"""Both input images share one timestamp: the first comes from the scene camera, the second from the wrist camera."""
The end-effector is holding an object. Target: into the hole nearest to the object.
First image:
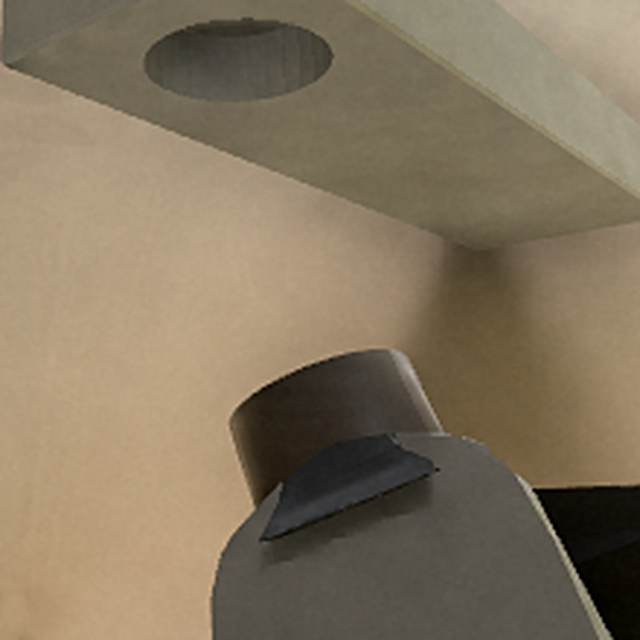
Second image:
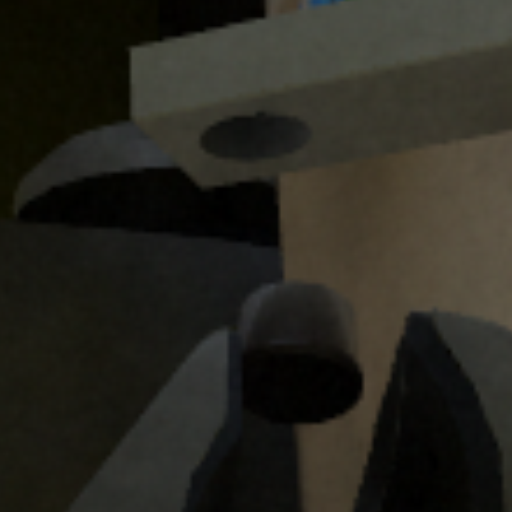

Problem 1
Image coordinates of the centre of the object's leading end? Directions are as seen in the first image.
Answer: (318, 395)
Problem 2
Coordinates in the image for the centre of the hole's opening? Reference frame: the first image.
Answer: (237, 64)
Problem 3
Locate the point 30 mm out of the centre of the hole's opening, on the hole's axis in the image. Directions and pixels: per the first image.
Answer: (249, 427)
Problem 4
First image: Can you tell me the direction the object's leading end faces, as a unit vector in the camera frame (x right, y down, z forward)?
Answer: [-0.29, -0.81, 0.50]
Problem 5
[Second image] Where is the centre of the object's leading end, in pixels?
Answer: (298, 317)
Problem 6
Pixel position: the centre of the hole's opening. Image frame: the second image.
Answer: (255, 138)
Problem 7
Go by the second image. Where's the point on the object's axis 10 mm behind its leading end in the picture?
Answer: (295, 383)
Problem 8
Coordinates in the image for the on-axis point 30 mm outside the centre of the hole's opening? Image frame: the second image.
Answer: (272, 346)
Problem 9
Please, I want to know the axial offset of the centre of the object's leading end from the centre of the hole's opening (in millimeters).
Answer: 27.6 mm
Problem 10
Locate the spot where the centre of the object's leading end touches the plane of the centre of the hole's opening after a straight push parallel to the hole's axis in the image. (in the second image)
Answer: (280, 123)
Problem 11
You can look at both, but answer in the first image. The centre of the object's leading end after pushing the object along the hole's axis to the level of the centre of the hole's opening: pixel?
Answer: (301, 70)
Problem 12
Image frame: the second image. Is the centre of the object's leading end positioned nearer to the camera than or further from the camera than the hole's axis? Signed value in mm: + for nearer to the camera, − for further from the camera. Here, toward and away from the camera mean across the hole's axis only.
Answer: +4.4
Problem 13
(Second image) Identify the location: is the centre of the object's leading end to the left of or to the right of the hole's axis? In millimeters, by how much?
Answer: right, 3.7 mm
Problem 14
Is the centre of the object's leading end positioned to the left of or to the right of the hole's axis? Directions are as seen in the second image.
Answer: right
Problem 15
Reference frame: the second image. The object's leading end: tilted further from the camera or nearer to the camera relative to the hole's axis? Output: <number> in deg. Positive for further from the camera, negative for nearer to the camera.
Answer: +21.7
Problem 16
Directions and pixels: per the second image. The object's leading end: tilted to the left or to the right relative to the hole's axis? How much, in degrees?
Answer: right, 6.1°
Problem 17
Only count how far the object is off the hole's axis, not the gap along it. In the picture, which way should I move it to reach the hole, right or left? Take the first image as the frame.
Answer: left
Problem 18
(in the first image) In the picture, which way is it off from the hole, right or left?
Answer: right
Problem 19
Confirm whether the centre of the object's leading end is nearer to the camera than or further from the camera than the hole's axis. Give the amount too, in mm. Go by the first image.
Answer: further, 1.9 mm
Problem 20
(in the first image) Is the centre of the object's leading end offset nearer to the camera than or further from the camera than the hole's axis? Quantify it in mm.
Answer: further, 1.9 mm
